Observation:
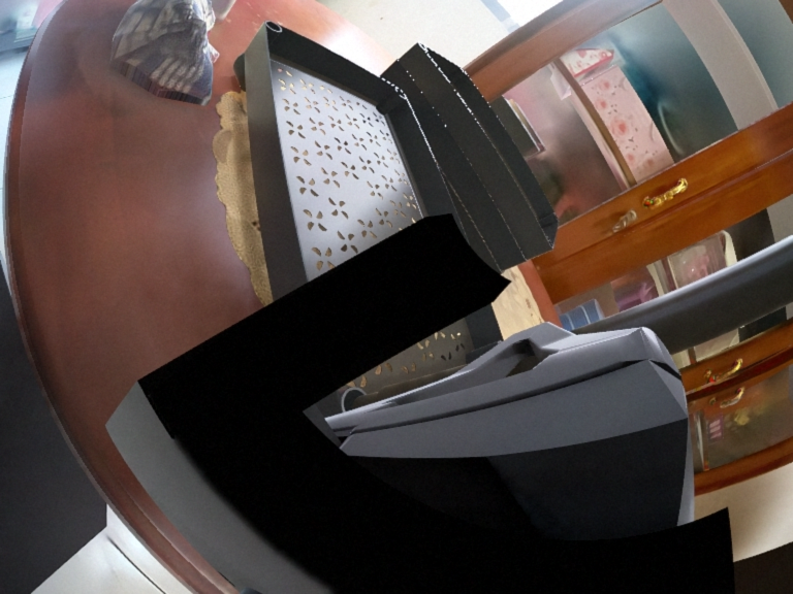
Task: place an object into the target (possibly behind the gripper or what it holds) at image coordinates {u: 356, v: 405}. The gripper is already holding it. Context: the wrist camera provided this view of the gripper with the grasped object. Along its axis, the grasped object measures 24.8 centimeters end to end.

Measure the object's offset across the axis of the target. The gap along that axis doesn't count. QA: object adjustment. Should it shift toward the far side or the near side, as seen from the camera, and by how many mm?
Near side, 2 mm

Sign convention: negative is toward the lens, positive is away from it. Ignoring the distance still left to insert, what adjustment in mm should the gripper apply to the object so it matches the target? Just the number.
-2

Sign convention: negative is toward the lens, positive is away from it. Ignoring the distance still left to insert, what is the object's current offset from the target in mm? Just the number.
2

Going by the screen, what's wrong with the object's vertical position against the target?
It's low

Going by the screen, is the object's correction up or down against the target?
The correction is up on the screen.
